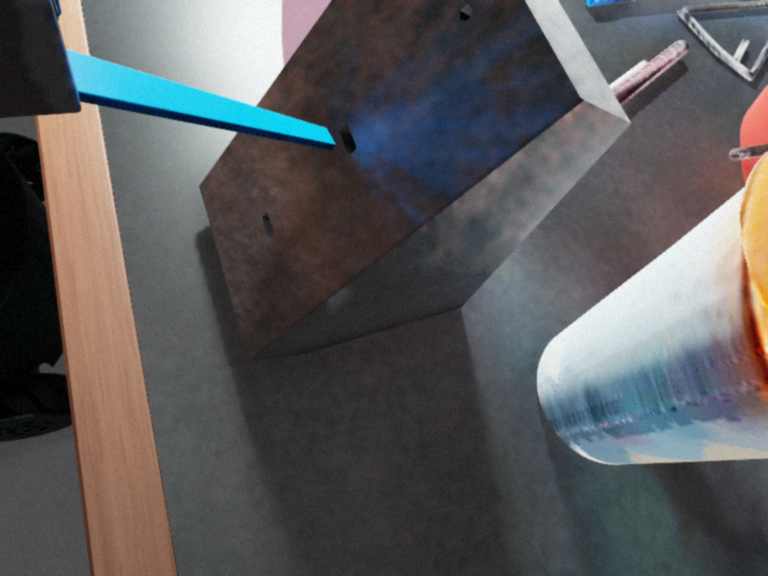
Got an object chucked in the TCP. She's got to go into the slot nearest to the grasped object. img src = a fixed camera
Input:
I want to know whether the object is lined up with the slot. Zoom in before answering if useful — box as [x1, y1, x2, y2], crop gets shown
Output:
[250, 60, 420, 230]
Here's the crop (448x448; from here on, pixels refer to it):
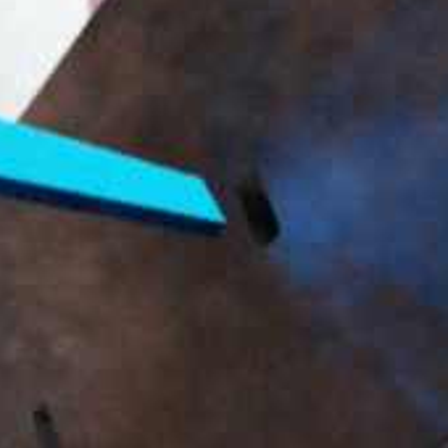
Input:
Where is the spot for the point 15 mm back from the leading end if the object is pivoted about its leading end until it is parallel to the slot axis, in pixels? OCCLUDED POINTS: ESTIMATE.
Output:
[90, 183]
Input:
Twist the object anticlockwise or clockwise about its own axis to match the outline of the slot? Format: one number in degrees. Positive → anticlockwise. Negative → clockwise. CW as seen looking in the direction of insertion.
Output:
-1
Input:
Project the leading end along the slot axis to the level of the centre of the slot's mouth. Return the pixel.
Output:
[237, 215]
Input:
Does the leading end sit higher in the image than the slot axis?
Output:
no
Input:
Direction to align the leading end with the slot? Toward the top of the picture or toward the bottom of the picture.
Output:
up
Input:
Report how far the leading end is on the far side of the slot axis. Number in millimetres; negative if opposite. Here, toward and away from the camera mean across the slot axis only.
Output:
3.1
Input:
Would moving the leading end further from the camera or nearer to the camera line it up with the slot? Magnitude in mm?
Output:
nearer, 3.1 mm
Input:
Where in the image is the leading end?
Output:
[212, 209]
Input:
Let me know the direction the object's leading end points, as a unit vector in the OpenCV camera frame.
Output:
[0.68, -0.01, 0.74]
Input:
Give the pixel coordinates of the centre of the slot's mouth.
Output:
[258, 210]
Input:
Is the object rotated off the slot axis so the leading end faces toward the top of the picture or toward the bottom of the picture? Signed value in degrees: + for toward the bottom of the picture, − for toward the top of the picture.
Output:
1
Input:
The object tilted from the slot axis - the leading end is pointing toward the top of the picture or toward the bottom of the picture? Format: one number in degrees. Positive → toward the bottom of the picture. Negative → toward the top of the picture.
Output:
1
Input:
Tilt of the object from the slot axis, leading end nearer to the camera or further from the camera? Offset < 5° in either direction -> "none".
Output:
none
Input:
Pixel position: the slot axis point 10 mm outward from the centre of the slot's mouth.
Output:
[181, 193]
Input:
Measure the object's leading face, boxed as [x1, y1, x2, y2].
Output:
[197, 181, 227, 238]
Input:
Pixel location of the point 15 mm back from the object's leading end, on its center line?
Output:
[93, 180]
